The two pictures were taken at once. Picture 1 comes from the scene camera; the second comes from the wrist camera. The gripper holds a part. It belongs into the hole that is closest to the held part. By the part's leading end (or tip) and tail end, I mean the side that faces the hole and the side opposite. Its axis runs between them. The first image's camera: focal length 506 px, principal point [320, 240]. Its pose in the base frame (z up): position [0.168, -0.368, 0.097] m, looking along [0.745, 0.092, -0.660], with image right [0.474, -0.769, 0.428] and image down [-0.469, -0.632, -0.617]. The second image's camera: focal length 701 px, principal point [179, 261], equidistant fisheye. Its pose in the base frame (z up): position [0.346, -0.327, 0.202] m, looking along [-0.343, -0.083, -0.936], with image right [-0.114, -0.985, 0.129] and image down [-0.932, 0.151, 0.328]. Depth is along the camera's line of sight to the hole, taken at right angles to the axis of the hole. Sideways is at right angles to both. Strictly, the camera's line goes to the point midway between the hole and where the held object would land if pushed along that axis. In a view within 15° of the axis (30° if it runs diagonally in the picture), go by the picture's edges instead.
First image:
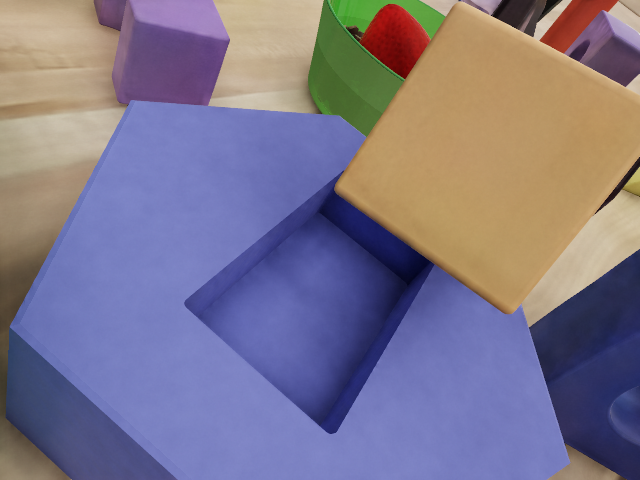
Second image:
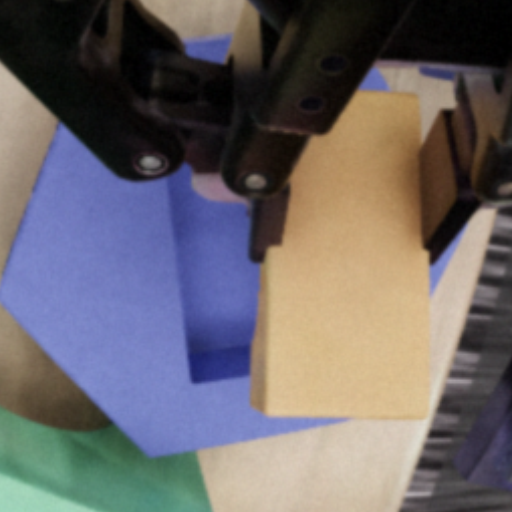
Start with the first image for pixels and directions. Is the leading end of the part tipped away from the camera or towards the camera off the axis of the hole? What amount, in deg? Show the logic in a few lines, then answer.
If it were straight, the part would be seen about 57° from end-on
It's seen about 84° from end-on
Its tail end leans 84 - 57 = 27° away from the camera, so its leading end points towards the camera
Answer: towards, 27°
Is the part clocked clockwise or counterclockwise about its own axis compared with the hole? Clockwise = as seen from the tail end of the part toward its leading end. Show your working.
Across its leading end, its midline runs from [381, 201] to [512, 292]
Matched to the hole, that would run from [378, 201] to [511, 290]
So it's rolled about 9° clockwise
Answer: clockwise
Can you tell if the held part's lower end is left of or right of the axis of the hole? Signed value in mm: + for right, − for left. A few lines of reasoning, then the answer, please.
Leading end at [443, 244], hole at [340, 270]
Gap along the axis ≈ 25.7 mm
Pushed straight in, it lands at [388, 301]
Its miss has a component of 56.7 px right
Scale that way ≈ 3.66 px/mm
Offset = 56.7 / 3.66 = 15.5 mm
Answer: +15.5
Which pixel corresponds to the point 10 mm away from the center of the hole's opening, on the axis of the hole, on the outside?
[357, 248]
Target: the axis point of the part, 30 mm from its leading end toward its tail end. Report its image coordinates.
[520, 138]
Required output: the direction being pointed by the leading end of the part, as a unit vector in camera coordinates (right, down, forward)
[-0.53, 0.82, 0.22]
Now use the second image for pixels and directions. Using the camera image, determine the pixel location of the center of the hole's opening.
[245, 259]
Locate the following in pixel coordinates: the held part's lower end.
[319, 272]
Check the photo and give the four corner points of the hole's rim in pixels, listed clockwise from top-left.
[160, 138], [304, 120], [317, 363], [191, 386]
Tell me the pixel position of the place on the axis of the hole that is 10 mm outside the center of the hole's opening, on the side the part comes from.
[253, 271]
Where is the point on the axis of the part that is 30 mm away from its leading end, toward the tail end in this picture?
[341, 256]
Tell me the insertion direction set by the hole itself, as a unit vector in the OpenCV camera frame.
[-0.13, -0.33, 0.94]
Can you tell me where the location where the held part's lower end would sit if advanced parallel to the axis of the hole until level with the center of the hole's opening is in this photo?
[293, 243]
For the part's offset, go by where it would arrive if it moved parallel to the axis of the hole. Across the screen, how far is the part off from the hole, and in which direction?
15.2 mm to the right
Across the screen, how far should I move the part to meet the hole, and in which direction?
15.2 mm to the left
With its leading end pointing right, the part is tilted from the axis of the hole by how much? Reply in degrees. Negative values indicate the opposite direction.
+8
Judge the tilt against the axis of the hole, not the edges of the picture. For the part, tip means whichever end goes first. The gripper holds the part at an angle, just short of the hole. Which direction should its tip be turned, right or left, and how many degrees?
Left, 8 degrees
